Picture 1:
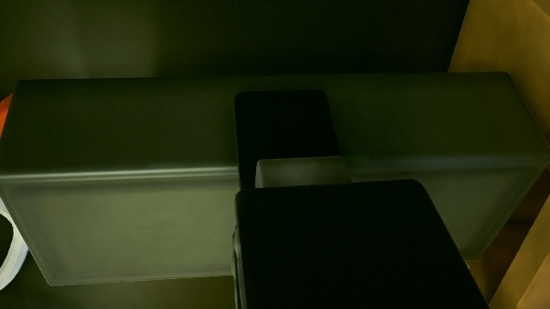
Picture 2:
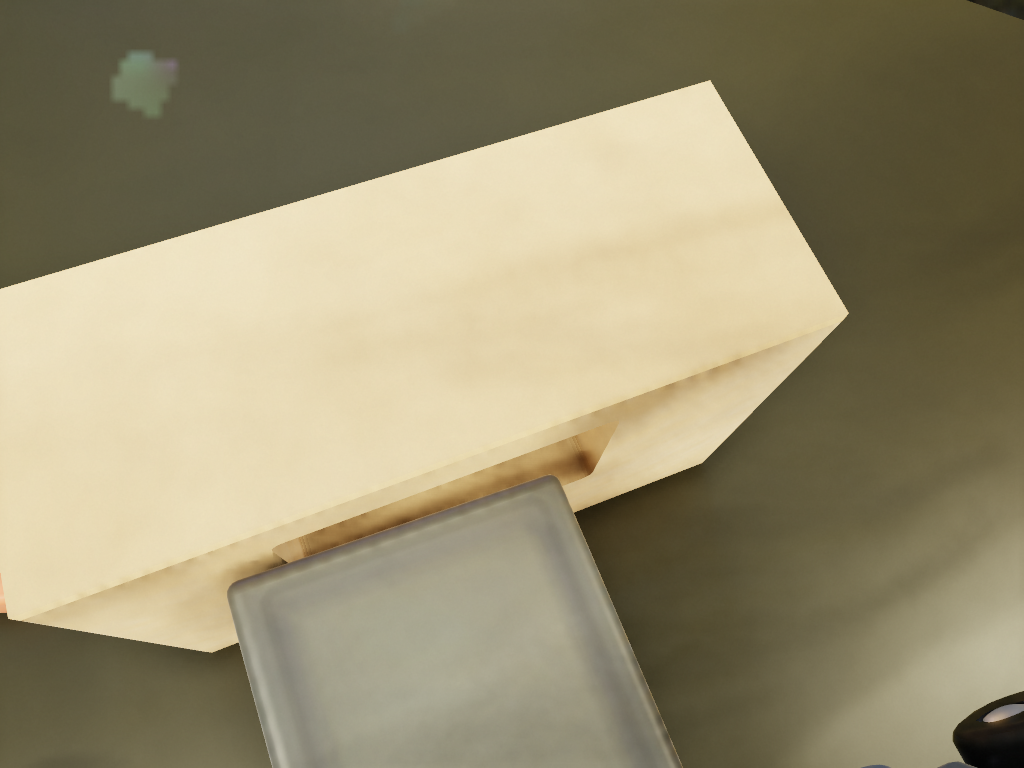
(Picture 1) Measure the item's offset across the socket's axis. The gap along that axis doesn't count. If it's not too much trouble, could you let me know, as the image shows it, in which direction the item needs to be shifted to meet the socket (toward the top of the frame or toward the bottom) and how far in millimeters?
Toward the bottom of the frame, 10.4 mm
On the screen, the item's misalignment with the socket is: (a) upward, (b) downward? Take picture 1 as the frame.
(a) upward
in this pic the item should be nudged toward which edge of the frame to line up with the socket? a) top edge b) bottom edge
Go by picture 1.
b
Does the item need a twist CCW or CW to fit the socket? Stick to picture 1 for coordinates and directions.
It needs a 9.2° twist CCW.
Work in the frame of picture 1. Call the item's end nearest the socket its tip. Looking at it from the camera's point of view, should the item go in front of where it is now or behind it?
behind
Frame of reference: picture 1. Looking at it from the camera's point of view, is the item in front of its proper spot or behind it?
front
